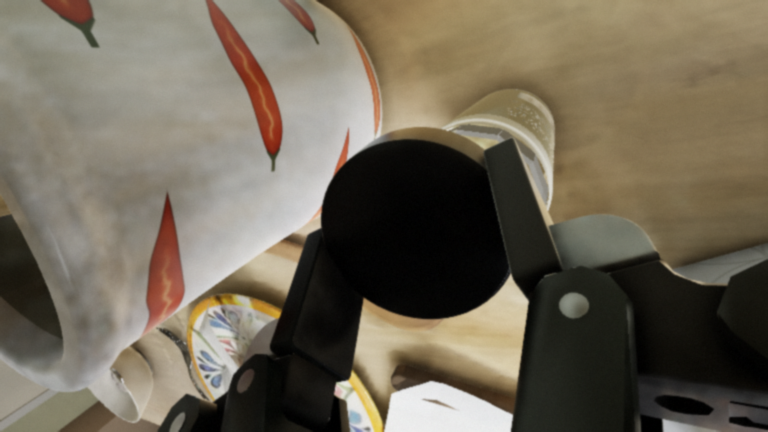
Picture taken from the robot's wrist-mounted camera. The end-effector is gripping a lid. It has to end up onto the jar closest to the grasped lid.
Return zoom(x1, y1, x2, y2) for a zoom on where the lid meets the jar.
zoom(310, 60, 680, 430)
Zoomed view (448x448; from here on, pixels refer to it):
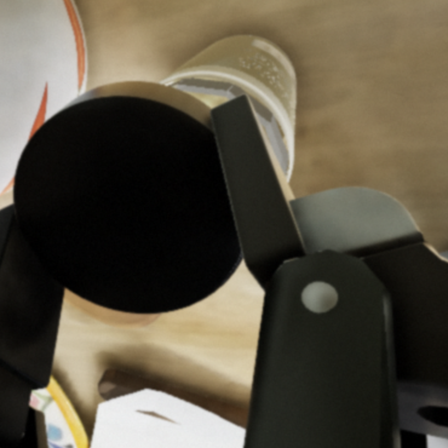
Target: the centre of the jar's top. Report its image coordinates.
(188, 173)
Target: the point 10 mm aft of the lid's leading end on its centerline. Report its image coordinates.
(124, 210)
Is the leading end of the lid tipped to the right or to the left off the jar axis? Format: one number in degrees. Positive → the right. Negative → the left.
-7
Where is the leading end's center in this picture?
(135, 191)
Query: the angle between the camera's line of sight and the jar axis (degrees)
25°
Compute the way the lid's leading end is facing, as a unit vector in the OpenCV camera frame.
[0.31, -0.41, 0.86]
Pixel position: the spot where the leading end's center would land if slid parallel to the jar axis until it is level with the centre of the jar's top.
(154, 168)
